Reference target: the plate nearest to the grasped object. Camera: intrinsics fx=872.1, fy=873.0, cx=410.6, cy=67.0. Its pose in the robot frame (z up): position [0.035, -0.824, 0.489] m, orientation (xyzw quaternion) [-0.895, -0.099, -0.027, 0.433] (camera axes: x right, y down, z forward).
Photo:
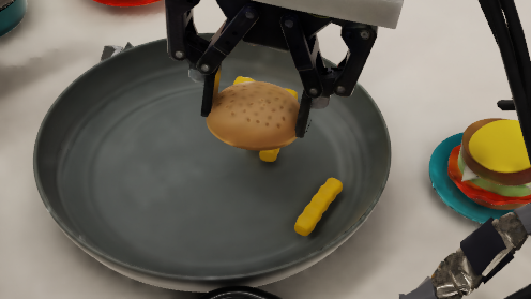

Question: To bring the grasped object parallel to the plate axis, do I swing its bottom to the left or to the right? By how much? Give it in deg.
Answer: 6 degrees right
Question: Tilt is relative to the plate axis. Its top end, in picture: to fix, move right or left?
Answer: left
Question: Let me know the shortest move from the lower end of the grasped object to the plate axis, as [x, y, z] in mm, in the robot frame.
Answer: [-22.1, -11.3, 0.0]
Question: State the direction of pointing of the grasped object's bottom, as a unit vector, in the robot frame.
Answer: [-0.06, -0.13, -0.99]
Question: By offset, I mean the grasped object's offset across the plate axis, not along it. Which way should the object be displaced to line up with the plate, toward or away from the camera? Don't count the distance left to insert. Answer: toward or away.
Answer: toward
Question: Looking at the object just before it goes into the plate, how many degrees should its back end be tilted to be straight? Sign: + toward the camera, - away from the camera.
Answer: +6°
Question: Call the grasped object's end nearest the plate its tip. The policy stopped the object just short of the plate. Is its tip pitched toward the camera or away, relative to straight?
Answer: Its tip is pitched toward the camera.
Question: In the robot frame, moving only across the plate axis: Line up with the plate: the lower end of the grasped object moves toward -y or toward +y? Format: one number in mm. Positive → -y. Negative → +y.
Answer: +11.3
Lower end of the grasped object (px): (254,122)
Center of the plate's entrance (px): (219,137)
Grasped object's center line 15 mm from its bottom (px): (257,105)
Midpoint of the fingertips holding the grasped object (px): (254,124)
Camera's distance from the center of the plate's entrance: 64.9 cm
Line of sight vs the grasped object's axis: 53 degrees
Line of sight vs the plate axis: 46 degrees
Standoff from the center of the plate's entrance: 11.3 mm
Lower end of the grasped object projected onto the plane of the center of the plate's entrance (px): (254,133)
